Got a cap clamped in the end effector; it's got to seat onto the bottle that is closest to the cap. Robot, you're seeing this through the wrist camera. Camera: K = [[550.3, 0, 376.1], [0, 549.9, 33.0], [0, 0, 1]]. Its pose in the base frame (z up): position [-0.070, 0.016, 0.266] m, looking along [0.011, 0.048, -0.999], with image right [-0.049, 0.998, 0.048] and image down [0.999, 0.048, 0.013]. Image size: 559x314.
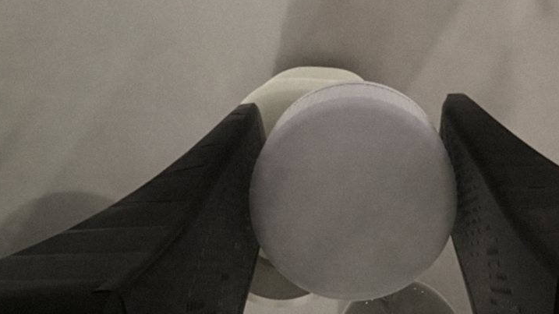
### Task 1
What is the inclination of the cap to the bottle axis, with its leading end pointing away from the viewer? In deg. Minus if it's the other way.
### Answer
-4

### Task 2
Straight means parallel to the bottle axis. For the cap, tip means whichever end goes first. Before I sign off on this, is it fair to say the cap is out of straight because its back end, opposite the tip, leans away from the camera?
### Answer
Yes

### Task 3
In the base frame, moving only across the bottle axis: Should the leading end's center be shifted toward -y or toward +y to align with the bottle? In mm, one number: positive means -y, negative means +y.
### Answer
15.0

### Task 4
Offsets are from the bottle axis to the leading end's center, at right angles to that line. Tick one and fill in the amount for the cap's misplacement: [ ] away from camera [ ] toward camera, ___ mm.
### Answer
Toward camera, 16.8 mm

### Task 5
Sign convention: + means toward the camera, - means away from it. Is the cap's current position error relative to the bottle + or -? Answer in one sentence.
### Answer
The error is +.

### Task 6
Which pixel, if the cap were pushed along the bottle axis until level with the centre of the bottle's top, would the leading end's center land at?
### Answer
(354, 166)

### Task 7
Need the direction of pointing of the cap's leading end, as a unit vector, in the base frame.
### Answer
[-0.06, 0.01, -1.00]

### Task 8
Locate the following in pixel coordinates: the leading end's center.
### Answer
(354, 171)

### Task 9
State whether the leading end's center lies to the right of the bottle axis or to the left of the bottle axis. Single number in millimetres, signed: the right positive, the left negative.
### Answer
12.9

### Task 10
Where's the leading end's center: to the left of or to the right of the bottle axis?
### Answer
Right

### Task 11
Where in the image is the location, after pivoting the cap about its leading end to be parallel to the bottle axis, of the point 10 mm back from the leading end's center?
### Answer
(355, 184)

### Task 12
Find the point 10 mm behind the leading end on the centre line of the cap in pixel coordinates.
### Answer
(354, 188)

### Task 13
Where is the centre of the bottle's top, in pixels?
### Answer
(282, 232)

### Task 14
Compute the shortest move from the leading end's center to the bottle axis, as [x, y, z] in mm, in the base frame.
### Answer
[15.0, -15.0, 0.0]

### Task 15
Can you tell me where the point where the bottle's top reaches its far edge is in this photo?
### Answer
(268, 307)
